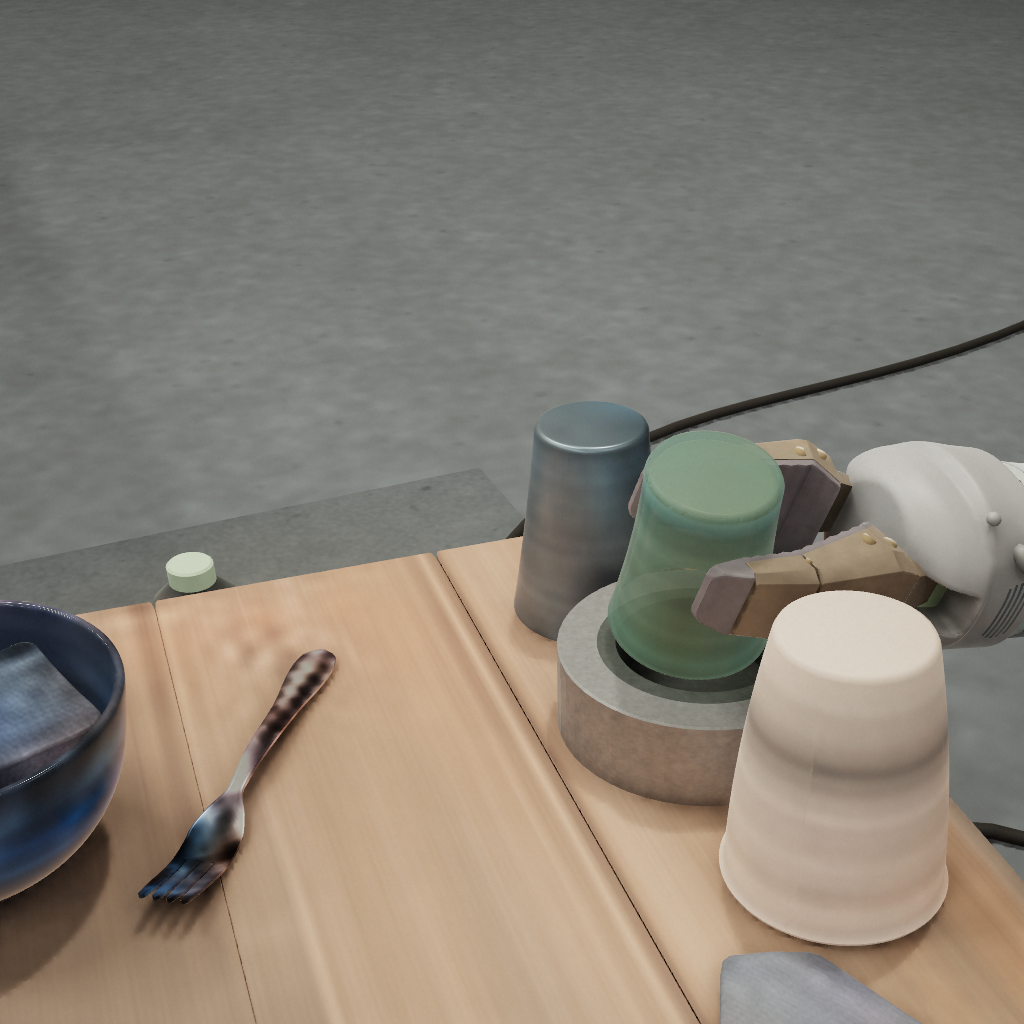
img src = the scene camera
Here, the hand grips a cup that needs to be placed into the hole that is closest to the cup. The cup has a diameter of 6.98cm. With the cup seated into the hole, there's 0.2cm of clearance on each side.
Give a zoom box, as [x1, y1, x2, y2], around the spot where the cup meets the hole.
[470, 280, 940, 750]
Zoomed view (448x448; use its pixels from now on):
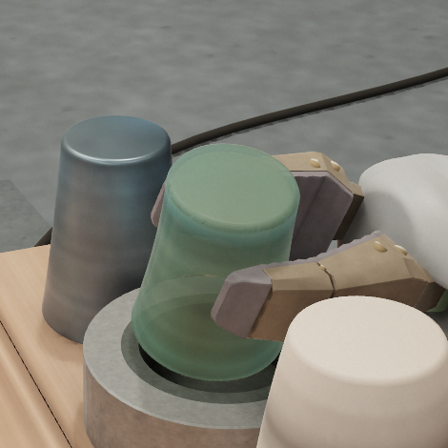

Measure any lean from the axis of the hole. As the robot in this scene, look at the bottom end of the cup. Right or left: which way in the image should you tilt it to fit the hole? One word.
right

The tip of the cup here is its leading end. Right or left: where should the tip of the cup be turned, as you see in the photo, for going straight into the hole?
right

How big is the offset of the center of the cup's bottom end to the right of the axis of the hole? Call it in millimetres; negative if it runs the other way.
-6.0

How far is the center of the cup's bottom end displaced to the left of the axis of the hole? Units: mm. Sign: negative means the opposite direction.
+6.0

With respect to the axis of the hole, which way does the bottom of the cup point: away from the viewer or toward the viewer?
away

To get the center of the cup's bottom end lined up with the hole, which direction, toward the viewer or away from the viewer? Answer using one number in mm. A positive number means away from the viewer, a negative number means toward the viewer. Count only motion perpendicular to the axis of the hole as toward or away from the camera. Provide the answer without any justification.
-2.1

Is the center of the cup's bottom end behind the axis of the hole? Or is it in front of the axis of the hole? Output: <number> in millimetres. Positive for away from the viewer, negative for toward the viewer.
+2.1

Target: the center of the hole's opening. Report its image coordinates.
(219, 345)

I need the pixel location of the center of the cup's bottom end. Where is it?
(207, 325)

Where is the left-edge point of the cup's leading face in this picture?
(131, 315)

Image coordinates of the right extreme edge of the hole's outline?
(302, 350)

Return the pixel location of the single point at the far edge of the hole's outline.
(221, 302)

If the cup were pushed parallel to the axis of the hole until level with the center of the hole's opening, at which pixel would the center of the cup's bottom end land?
(206, 342)
